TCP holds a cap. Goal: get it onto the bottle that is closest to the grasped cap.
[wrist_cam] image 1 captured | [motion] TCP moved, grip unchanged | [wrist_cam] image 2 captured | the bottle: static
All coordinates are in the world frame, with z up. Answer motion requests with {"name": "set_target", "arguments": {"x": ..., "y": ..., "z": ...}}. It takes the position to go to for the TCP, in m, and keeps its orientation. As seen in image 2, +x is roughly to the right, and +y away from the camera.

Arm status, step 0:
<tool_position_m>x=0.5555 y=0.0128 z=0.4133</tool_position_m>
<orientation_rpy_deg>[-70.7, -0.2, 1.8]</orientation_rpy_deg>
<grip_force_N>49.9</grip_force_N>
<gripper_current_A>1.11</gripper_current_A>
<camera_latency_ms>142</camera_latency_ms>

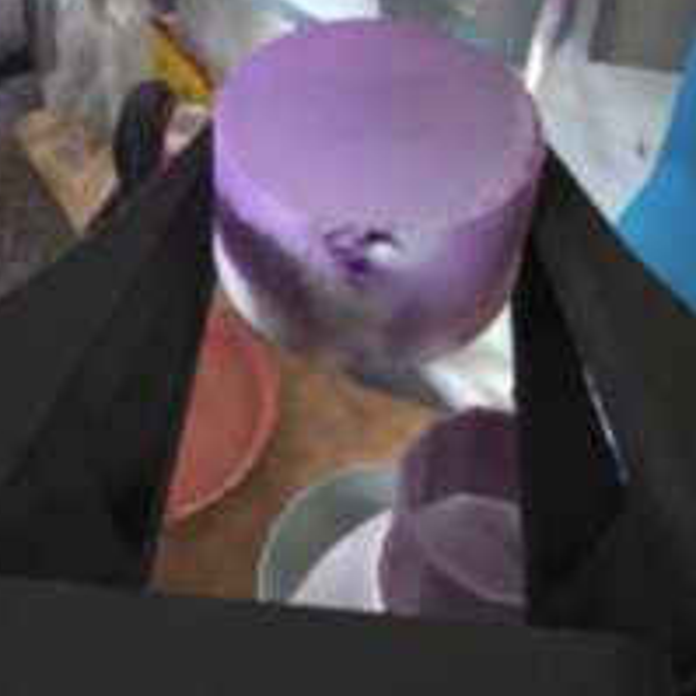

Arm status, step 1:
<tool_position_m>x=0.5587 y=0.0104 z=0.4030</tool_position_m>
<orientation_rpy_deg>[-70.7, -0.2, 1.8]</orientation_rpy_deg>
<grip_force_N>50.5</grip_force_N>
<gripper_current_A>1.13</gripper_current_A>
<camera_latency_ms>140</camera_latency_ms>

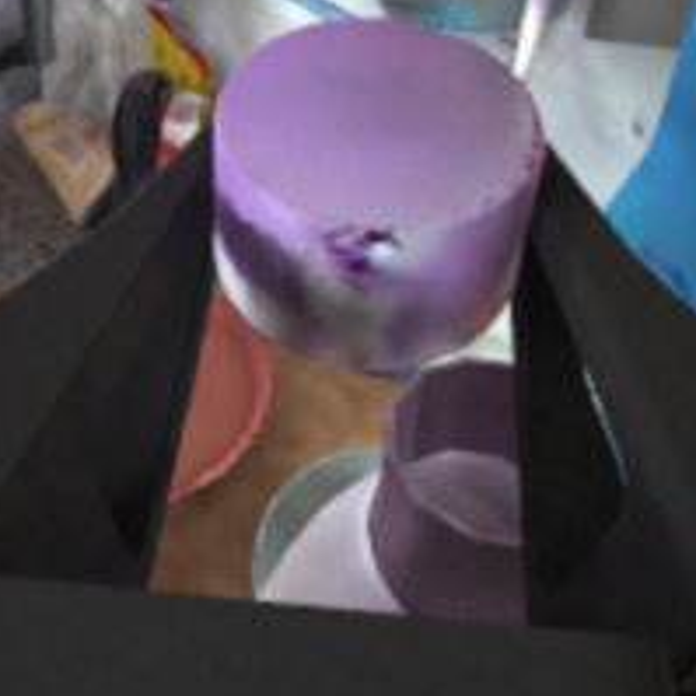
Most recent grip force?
50.5 N
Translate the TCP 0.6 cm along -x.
{"name": "set_target", "arguments": {"x": 0.5527, "y": 0.0104, "z": 0.4030}}
